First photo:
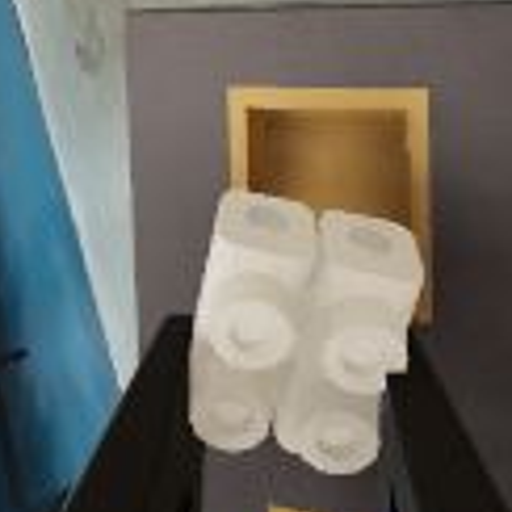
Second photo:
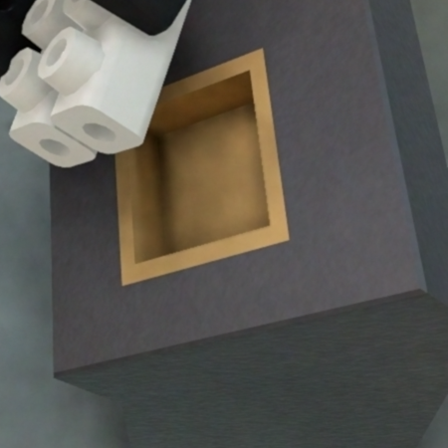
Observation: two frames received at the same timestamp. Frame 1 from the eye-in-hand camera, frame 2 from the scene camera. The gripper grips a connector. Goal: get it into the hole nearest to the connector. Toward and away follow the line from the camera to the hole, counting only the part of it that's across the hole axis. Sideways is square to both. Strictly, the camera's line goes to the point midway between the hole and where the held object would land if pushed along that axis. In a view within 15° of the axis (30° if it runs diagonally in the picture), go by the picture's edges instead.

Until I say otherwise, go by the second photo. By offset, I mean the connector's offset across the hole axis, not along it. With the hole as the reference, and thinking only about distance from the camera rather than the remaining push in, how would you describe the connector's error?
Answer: Further from the camera than the target
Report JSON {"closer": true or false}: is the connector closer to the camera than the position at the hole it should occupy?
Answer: {"closer": false}
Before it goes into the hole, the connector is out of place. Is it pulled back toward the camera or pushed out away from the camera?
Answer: Pushed out
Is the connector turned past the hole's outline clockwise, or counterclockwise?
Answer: clockwise
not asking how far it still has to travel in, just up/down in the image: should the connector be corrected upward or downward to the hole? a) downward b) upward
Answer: a
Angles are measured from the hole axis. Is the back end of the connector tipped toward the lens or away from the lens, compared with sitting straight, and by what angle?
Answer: Away from the lens, 20.9°
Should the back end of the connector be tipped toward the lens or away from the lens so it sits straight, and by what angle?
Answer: Toward the lens, 20.9°
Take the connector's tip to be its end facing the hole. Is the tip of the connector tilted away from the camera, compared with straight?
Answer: No
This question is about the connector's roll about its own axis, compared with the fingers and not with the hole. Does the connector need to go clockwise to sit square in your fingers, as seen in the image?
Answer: No
